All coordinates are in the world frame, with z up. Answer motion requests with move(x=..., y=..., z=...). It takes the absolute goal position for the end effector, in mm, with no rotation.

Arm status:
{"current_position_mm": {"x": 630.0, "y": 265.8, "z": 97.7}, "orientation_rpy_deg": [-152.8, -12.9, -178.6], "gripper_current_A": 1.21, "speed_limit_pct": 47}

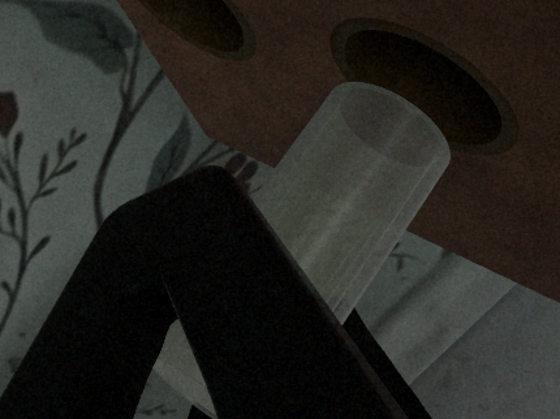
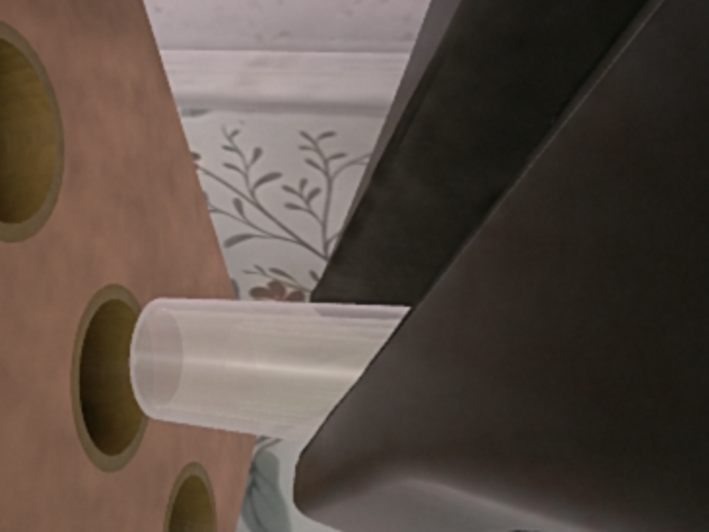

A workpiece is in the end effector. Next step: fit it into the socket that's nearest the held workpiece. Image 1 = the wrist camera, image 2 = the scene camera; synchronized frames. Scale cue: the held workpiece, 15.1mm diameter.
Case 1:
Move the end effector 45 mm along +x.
move(x=675.0, y=265.8, z=97.7)
